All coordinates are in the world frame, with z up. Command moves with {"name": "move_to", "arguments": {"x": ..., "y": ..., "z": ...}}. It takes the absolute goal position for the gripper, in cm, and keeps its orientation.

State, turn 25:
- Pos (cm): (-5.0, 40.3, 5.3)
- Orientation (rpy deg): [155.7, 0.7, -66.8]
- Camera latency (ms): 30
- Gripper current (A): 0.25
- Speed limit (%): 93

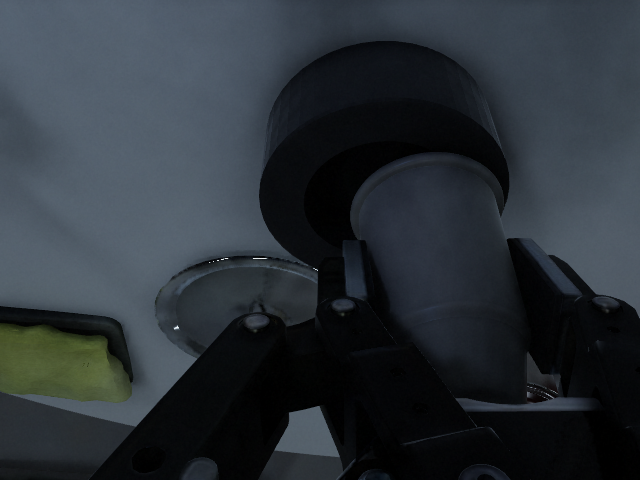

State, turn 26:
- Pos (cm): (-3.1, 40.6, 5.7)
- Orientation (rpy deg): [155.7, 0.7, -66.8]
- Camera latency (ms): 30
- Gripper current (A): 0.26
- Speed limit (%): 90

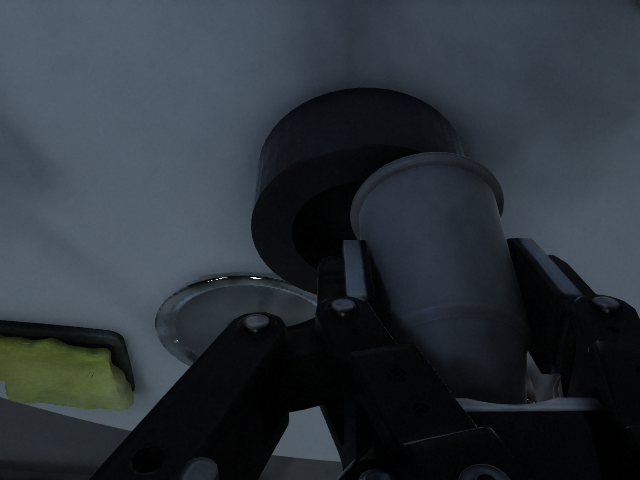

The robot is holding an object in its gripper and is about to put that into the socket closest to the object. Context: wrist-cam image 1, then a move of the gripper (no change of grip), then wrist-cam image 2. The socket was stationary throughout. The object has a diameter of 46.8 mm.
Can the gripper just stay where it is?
{"name": "move_to", "arguments": {"x": -3.1, "y": 40.6, "z": 5.7}}
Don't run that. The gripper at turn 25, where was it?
(-5.0, 40.3, 5.3)
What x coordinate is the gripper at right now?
-3.1
